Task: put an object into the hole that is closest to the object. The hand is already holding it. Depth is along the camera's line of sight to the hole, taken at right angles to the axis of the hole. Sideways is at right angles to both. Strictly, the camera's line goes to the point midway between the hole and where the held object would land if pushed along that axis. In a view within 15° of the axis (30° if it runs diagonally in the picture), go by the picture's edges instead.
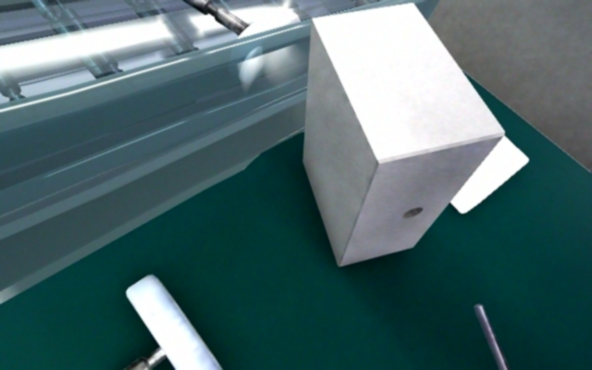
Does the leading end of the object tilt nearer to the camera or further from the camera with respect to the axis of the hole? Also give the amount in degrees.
11° nearer
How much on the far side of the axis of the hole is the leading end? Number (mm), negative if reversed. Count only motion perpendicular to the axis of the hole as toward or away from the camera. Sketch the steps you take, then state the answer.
Leading end at (477, 304), hole at (412, 213)
Gap along the axis ≈ 28.6 mm
Pushed straight in, it lands at (427, 205)
Its miss has a component of 1.1 px nearer to the camera
Scale that way ≈ 1.14 px/mm
Offset = 1.1 / 1.14 = 1.0 mm
So: -1.0
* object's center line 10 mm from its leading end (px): (495, 346)
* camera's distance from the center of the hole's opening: 11.2 cm
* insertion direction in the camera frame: [-0.26, -0.83, 0.49]
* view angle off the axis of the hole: 71°
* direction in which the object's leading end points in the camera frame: [-0.27, -0.91, 0.30]
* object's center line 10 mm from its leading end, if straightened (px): (498, 346)
